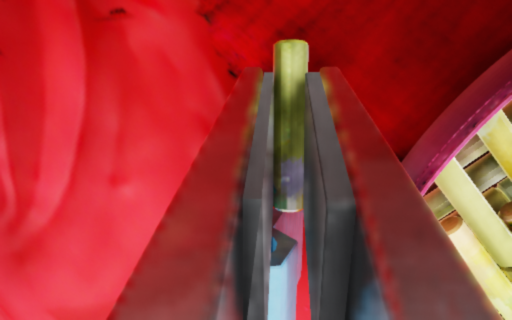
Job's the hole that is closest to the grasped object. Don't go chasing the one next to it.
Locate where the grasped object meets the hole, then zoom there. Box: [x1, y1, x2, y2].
[200, 40, 450, 290]
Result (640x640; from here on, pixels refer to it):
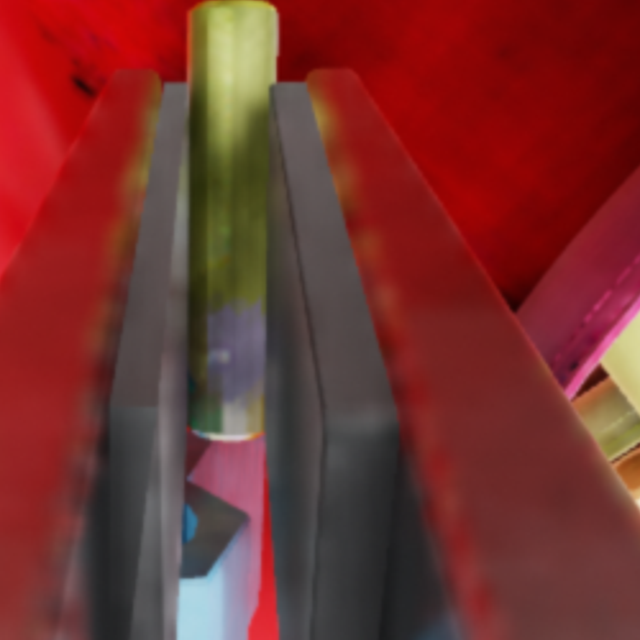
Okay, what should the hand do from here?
Swing the grasped object's rear end 9° towards the camera, pivoting on its leading end. Move the grasped object 9.2 mm left and 6.6 mm towards the camera. Then slide it straight in.
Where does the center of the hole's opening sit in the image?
[121, 521]
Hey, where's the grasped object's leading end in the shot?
[228, 432]
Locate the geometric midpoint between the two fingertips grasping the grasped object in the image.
[229, 235]
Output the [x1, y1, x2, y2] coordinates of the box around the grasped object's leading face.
[186, 422, 270, 443]
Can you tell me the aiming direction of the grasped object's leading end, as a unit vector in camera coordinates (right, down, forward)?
[0.00, 0.99, 0.13]
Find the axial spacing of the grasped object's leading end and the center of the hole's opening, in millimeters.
5.5 mm
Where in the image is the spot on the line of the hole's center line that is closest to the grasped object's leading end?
[121, 462]
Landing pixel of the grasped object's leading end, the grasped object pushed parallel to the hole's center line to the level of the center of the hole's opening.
[227, 488]
